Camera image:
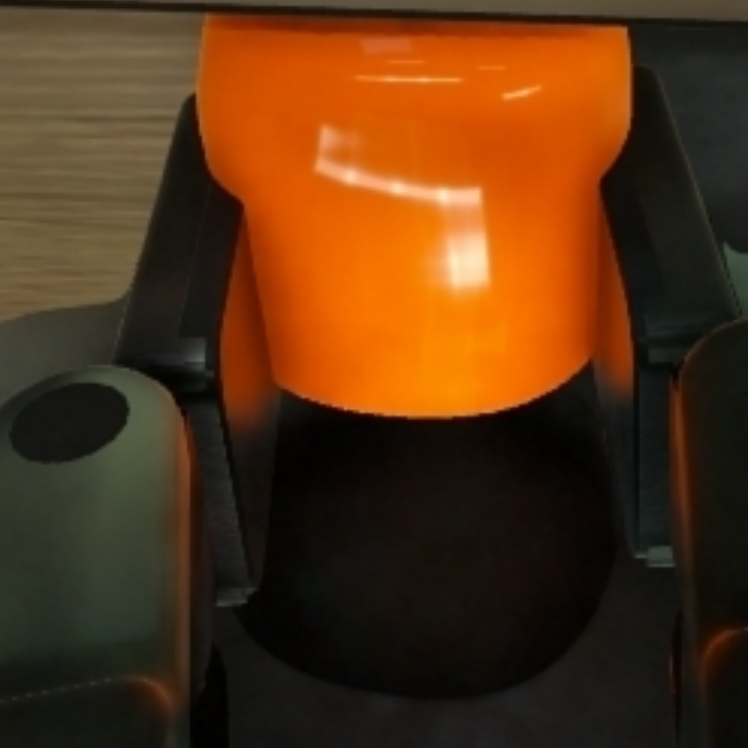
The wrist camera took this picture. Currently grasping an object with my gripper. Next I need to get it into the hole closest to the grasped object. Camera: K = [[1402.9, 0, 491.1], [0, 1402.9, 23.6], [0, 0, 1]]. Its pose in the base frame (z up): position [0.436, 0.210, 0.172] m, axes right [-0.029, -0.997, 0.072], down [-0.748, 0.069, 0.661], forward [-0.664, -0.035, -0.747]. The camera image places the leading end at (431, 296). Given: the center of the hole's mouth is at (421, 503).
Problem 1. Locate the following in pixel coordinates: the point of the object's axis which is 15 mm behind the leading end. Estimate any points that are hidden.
(418, 153)
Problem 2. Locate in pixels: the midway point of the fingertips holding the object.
(425, 184)
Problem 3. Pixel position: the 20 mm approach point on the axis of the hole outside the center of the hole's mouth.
(406, 376)
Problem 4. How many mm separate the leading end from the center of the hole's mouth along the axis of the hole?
20 mm
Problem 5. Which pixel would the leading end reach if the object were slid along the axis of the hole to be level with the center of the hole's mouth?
(443, 425)
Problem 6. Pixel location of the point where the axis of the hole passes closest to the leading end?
(406, 376)
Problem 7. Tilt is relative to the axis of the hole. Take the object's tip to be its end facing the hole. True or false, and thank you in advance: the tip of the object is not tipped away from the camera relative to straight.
True
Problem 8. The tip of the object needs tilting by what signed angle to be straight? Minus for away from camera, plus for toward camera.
-11.6°
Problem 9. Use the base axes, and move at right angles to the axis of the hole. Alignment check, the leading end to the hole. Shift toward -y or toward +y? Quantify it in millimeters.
+y, 2 mm
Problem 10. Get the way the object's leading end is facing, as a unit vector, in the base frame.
[-0.98, -0.01, 0.20]
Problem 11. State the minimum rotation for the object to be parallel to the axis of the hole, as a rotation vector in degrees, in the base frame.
[0, -12, 0]
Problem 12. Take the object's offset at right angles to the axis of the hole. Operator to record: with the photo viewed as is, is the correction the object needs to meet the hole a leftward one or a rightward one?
Leftward
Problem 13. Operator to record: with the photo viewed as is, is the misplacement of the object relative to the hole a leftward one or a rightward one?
Rightward
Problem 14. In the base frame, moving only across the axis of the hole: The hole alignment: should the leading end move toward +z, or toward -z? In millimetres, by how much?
+z, 8 mm
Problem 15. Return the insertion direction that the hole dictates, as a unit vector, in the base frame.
[-1.00, 0.00, 0.00]
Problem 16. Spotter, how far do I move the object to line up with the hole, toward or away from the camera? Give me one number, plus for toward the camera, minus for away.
+8 mm
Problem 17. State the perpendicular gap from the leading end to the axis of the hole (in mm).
8 mm
